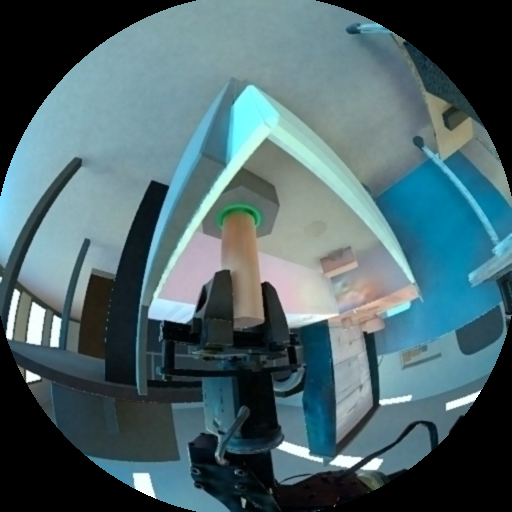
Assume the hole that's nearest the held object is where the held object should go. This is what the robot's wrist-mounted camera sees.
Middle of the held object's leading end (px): (238, 223)
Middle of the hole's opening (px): (238, 220)
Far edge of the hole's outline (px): (239, 232)
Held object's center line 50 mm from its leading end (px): (239, 271)
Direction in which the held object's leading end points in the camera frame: [-0.07, -0.82, 0.57]
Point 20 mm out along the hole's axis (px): (239, 238)
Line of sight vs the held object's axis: 45°
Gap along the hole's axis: 3 mm
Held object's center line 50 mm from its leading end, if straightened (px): (241, 273)
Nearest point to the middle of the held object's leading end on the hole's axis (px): (238, 223)
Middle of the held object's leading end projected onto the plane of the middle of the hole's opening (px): (238, 220)
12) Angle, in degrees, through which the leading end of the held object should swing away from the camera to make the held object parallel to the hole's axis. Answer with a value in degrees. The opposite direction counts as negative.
-4
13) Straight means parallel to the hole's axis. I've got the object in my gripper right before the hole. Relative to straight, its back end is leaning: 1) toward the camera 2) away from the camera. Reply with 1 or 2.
1
